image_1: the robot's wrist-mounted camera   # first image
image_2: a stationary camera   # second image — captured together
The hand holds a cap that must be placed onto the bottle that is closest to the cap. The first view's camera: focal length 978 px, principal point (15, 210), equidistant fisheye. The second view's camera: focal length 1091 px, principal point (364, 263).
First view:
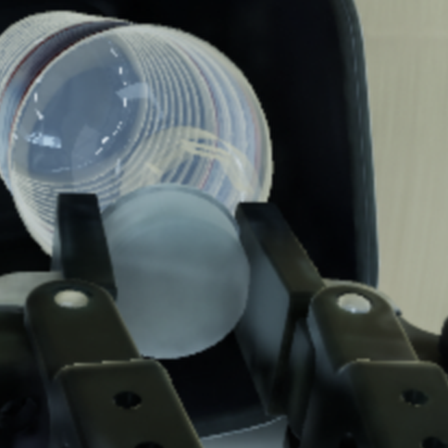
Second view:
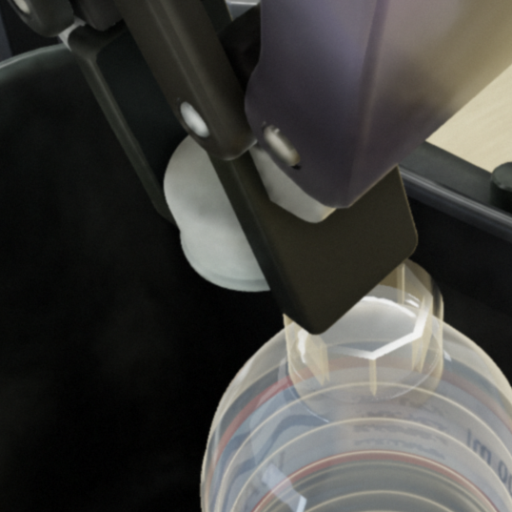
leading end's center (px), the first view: (163, 259)
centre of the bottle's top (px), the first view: (200, 203)
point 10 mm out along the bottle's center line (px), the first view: (216, 215)
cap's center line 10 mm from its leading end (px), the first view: (171, 286)
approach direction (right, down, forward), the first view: [-0.11, -0.23, 0.97]
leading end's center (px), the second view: (276, 216)
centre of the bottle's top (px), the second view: (363, 304)
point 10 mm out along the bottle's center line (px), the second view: (361, 260)
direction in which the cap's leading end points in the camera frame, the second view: [0.22, 0.64, 0.73]
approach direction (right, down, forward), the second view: [0.03, 0.69, 0.72]
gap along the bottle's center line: 16 mm
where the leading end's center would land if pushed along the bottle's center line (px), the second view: (284, 288)
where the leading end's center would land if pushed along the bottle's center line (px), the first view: (142, 237)

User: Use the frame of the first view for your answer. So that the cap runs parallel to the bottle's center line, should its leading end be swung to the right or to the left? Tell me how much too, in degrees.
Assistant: left, 6.0°

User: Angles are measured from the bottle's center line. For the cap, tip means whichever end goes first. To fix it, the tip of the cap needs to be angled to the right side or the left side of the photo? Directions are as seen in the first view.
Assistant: It needs to be angled to the left side.

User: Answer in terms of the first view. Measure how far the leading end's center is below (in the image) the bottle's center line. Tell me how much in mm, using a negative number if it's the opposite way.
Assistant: 6

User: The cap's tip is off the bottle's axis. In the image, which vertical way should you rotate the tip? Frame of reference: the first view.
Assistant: Down
